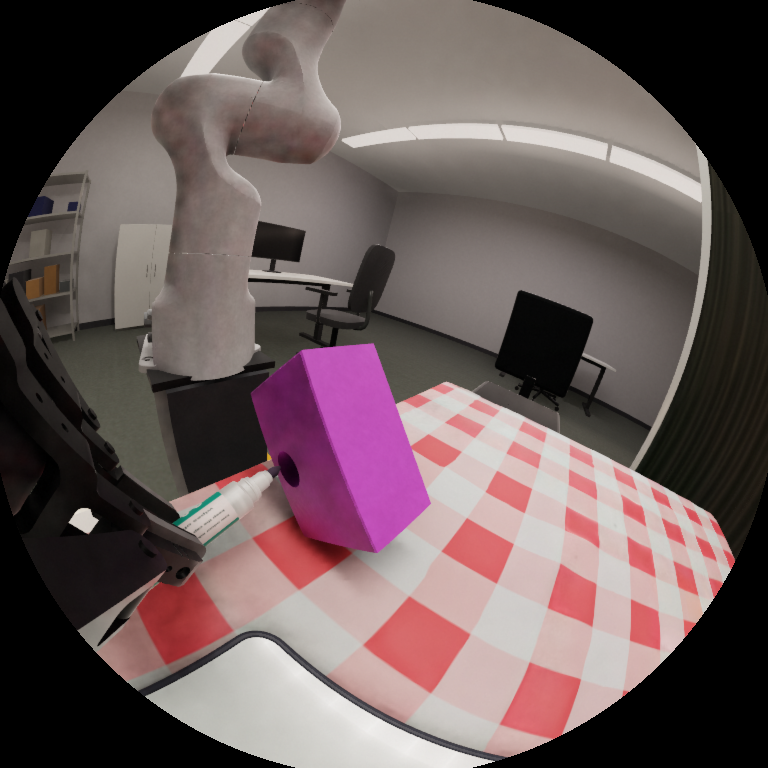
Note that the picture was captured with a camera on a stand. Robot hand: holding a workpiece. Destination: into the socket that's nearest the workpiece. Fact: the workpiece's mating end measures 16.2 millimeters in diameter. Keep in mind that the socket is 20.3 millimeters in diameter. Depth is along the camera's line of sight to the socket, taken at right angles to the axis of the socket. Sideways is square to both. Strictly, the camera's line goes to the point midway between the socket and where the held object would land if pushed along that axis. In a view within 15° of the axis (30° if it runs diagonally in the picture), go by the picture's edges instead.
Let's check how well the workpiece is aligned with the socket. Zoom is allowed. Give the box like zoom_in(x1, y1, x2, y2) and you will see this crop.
zoom_in(140, 390, 340, 590)
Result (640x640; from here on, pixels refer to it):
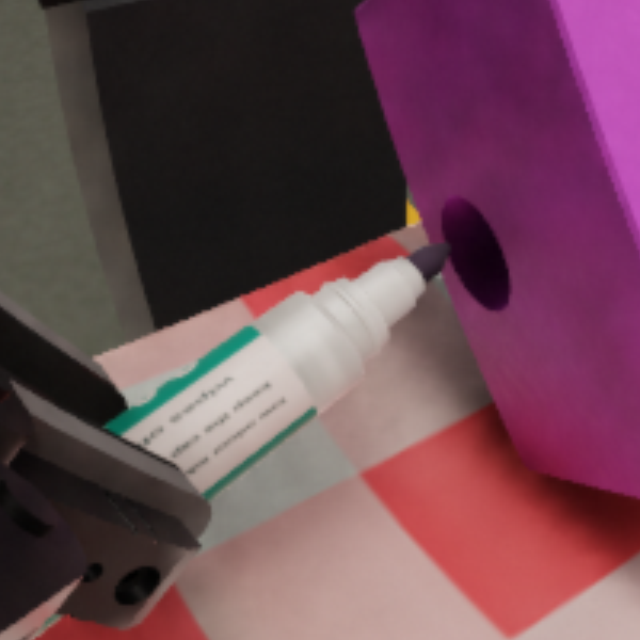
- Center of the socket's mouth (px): x=474, y=254
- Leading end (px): x=448, y=246
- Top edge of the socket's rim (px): x=449, y=197
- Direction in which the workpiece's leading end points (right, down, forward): [0.47, -0.34, 0.81]
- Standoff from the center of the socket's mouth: 3 mm
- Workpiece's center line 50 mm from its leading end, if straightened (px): x=165, y=352
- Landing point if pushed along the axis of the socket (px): x=462, y=240
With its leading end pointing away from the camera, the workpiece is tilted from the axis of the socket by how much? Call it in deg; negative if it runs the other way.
+3
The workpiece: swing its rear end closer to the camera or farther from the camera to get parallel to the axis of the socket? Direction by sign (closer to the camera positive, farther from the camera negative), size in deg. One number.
-3
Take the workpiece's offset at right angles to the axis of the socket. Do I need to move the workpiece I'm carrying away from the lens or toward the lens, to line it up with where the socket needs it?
I need to move it toward the lens.
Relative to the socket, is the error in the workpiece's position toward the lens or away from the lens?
Away from the lens
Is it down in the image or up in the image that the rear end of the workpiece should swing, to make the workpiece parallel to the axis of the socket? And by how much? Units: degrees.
Up, 13°
